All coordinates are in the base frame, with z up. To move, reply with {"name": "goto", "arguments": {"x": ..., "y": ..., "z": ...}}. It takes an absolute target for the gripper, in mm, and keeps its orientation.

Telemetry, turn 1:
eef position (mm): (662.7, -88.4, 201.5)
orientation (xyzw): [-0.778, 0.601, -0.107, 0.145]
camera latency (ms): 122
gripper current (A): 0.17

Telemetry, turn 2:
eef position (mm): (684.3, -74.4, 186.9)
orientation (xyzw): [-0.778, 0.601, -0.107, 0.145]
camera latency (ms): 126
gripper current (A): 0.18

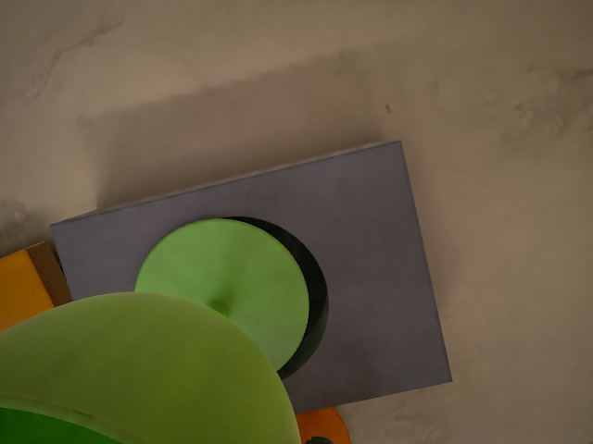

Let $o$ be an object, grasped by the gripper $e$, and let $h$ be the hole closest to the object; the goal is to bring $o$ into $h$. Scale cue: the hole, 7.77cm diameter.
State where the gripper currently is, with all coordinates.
(684.3, -74.4, 186.9)

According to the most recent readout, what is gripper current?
0.18 A

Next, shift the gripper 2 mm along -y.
{"name": "goto", "arguments": {"x": 684.3, "y": -76.4, "z": 186.9}}
